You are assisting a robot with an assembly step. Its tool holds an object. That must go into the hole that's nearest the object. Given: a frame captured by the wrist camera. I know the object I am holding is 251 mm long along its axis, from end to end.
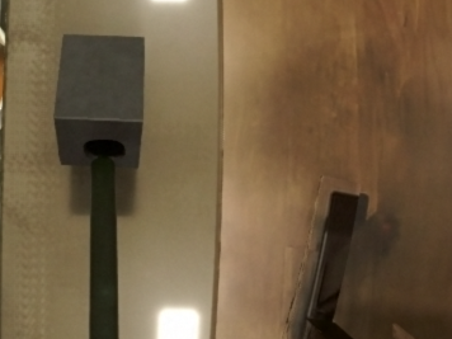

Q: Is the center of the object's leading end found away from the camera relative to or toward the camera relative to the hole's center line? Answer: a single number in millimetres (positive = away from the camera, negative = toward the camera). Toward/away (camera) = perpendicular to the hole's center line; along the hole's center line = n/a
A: 3

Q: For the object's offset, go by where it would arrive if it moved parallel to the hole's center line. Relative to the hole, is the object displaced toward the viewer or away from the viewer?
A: Away from the viewer

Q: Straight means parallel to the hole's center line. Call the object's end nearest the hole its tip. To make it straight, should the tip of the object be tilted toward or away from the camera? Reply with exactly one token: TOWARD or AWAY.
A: TOWARD

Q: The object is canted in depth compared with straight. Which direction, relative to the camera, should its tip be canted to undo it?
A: Toward the camera

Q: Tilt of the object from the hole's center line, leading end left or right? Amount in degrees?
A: 3° left

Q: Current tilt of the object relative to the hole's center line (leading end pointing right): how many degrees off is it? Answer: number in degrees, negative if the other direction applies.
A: -3
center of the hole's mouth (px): [104, 150]
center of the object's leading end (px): [102, 163]
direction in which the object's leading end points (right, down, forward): [0.02, -0.73, 0.68]
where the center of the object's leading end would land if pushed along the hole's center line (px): [103, 155]
